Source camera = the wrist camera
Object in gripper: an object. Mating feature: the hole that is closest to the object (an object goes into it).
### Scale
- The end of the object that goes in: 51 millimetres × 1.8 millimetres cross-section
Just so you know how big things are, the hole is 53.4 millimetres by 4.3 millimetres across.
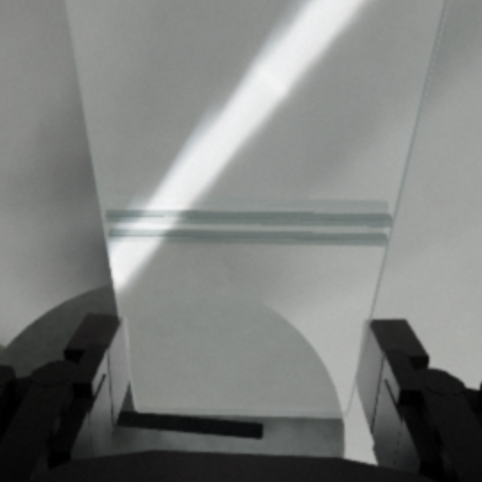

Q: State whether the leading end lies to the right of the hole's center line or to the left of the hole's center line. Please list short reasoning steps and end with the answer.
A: Leading end at (240, 413), hole at (153, 421)
Gap along the axis ≈ 2.5 mm
Pushed straight in, it lands at (240, 418)
Its miss has a component of 87.0 px to the right
Scale that way ≈ 4.11 px/mm
Offset = 87.0 / 4.11 = 21.2 mm
Answer: Right

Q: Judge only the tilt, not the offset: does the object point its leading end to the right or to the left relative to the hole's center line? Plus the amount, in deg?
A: 1° left

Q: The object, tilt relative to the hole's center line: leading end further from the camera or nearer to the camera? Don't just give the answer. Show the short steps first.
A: If it were straight, the object would be seen about 28° from end-on
It's seen about 37° from end-on
Its tail end leans 37 - 28 = 9° further from the camera, so its leading end points nearer to the camera
Answer: Nearer

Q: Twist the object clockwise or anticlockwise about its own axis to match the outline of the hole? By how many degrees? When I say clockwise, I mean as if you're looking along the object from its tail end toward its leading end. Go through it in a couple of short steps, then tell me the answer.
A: Across its leading end, its midline runs from (136, 410) to (346, 416)
Matched to the hole, that would run from (137, 405) to (346, 421)
So it's rolled about 4° anticlockwise
Answer: 4° clockwise
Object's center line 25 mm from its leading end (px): (242, 341)
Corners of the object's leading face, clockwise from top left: (137, 407), (345, 413), (346, 419), (136, 413)
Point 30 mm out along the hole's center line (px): (139, 353)
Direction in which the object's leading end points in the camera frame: [0.01, 0.70, 0.72]
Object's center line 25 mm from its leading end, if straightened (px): (243, 356)
